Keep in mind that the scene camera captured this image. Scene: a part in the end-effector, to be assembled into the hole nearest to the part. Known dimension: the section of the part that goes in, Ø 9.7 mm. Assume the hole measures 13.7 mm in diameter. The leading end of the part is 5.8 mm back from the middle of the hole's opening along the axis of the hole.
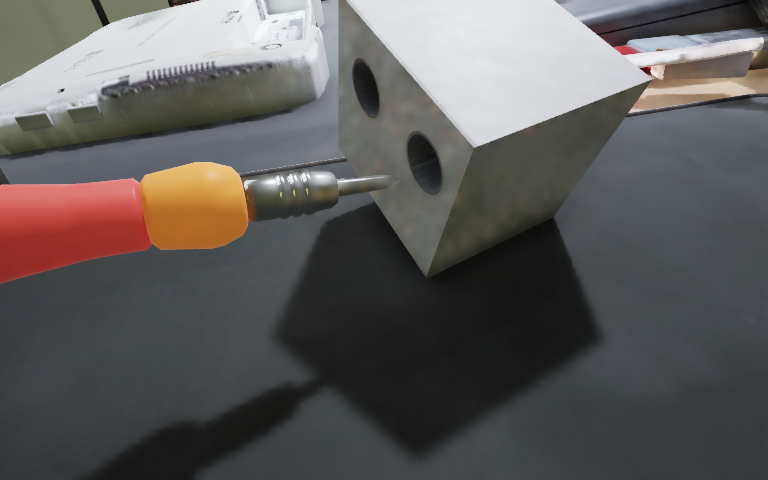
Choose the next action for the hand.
Swing the part's rear end 12° down in the image and 3° away from the camera, pivoting on its leading end. Shift the part 1.4 mm up in the image and 3.0 mm towards the camera. Then guide it straight in.
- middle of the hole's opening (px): (423, 163)
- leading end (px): (399, 179)
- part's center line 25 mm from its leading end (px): (292, 194)
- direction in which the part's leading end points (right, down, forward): [0.90, -0.17, 0.39]
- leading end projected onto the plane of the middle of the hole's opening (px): (420, 171)
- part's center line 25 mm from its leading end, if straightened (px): (298, 218)
